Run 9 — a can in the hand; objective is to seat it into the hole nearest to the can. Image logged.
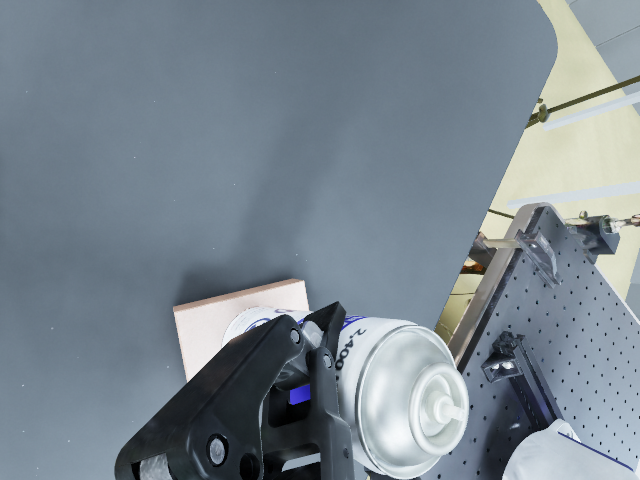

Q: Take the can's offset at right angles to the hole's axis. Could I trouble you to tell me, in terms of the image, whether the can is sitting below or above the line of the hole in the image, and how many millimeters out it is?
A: Above, 5.9 mm
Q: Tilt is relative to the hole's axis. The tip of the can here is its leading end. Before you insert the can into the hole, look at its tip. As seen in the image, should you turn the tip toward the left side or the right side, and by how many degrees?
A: The right side, 7 degrees
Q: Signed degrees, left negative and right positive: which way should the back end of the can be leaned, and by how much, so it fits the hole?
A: -7°
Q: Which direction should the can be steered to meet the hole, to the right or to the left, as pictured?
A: It should be steered to the right.
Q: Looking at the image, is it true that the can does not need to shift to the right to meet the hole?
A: No
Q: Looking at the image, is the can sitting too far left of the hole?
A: Yes
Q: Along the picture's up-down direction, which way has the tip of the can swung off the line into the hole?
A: Downward
